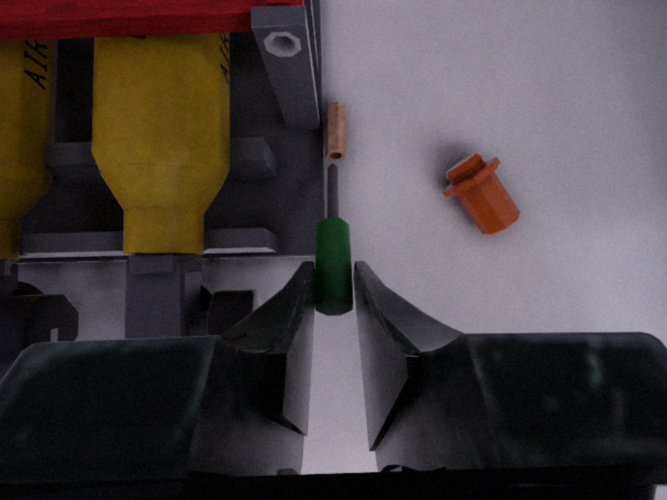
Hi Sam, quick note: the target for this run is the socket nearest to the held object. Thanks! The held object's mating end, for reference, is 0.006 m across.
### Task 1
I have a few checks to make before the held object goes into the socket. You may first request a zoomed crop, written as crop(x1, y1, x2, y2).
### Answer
crop(290, 130, 390, 230)
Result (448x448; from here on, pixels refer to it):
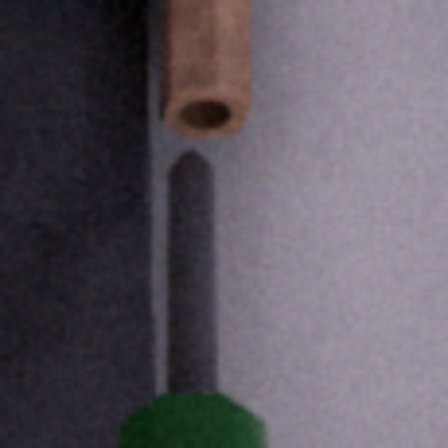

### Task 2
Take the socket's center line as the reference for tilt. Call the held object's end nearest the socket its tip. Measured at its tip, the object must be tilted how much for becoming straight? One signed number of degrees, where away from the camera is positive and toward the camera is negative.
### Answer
-21°

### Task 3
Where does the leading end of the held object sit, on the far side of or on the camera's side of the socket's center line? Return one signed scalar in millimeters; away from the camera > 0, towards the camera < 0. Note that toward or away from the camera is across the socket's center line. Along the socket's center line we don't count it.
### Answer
1.9

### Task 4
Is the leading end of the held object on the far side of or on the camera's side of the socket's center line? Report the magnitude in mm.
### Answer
far side, 1.9 mm

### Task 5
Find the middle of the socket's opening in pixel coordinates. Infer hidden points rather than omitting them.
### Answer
(205,114)

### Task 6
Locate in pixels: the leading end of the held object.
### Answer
(191,156)

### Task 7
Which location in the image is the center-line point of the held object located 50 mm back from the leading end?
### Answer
(193,441)

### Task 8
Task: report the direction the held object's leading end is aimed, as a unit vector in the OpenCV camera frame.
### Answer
[-0.01, -0.79, 0.62]

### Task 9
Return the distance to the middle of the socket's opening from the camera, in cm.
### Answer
20.3 cm

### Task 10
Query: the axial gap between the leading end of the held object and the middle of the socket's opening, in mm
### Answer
5.0 mm

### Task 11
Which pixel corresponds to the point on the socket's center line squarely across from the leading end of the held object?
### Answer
(205,148)

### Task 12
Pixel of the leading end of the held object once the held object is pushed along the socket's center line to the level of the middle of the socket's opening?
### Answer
(191,123)
